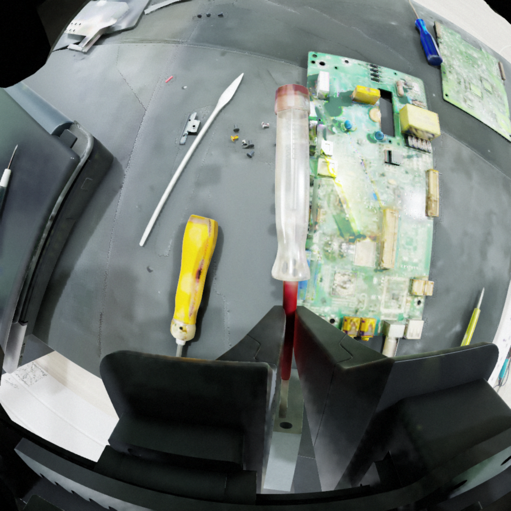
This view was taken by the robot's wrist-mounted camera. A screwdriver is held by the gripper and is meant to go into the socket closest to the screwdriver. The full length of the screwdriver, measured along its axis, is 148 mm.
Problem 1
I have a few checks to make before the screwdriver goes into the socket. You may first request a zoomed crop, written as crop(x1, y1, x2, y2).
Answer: crop(220, 350, 320, 450)
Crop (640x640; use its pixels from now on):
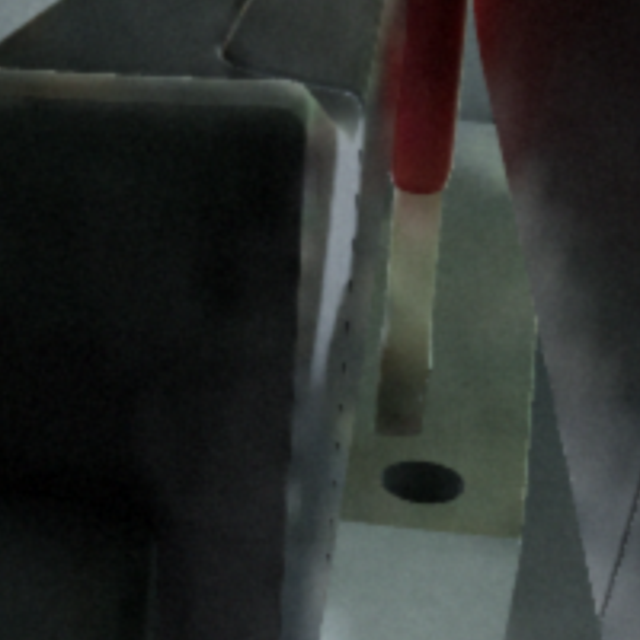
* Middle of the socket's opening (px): (422, 481)
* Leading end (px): (397, 434)
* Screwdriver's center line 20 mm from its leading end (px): (417, 212)
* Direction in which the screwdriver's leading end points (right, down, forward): [-0.03, 1.00, 0.05]
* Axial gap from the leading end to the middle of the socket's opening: 1.8 mm

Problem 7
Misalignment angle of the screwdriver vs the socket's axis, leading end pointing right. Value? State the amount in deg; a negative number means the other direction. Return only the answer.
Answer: 1

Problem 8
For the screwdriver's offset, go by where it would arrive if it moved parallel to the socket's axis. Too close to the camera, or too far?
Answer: Too far.

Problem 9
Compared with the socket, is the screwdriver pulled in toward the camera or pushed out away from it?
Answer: Pushed out

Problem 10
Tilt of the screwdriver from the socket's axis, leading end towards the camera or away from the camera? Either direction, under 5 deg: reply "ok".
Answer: ok
